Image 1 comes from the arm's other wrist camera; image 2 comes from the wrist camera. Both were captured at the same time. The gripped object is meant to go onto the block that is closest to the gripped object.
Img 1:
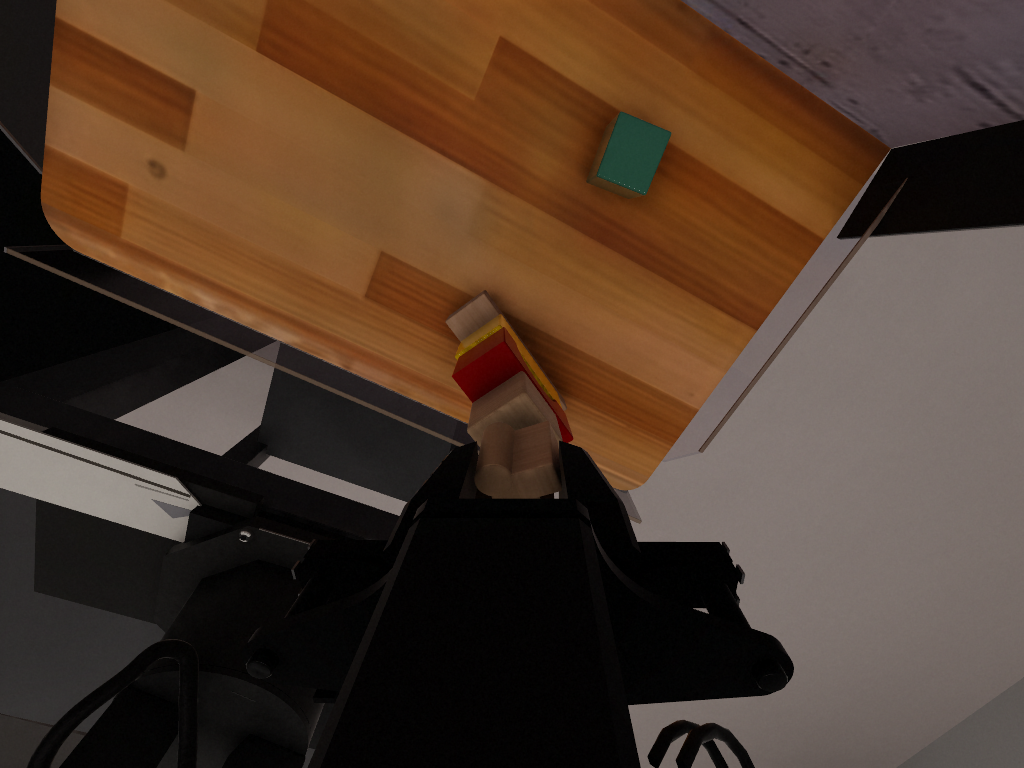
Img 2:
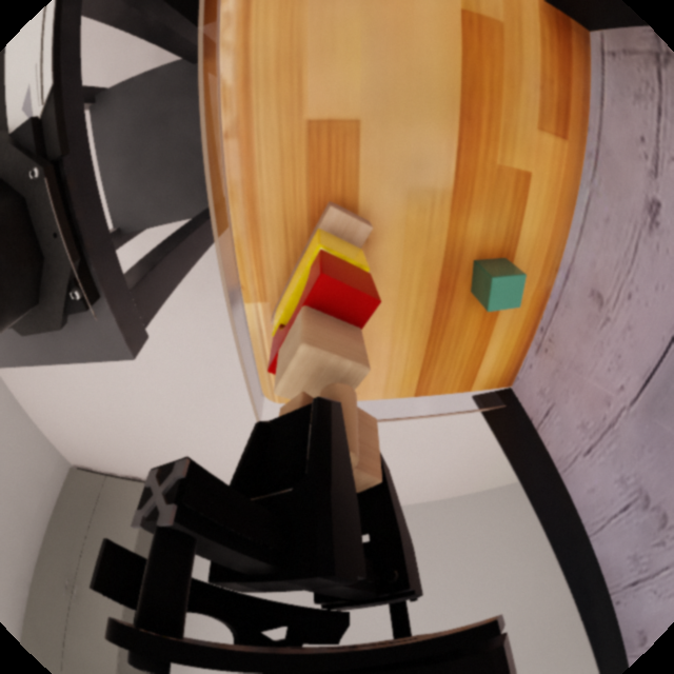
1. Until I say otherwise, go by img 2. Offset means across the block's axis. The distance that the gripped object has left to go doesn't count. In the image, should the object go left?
Yes
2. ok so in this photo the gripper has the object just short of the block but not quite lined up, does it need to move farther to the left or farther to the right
farther to the left
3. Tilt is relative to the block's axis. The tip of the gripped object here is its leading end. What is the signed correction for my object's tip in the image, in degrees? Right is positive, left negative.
-5°
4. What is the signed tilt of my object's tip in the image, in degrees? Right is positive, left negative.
5°
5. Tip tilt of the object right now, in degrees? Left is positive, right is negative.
-5°
